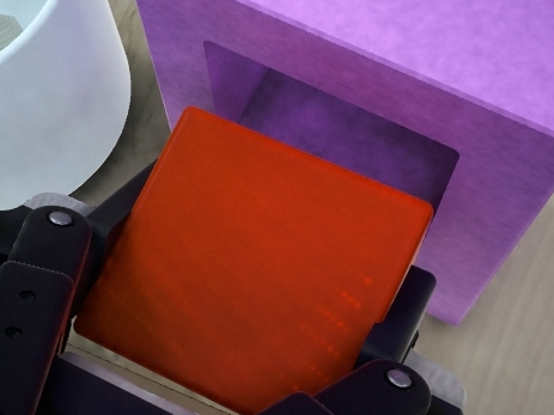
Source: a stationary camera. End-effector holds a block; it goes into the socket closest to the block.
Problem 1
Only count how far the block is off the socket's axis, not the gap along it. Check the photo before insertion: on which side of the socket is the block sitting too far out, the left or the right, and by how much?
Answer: The right, 2 mm
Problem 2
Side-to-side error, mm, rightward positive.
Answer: 2 mm
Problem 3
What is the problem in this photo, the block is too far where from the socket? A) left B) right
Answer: B
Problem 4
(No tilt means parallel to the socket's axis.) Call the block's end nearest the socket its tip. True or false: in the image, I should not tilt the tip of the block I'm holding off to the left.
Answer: True
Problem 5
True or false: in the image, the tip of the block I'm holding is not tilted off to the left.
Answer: False
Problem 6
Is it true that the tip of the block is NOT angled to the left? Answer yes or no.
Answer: no
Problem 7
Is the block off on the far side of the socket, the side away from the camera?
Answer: Yes
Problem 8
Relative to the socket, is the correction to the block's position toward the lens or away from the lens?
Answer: Toward the lens
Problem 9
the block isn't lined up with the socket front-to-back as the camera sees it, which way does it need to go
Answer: forward, toward the camera
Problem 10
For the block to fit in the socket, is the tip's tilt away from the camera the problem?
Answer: No
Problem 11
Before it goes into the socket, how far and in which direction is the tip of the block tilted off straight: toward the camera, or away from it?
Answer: 6° toward the camera
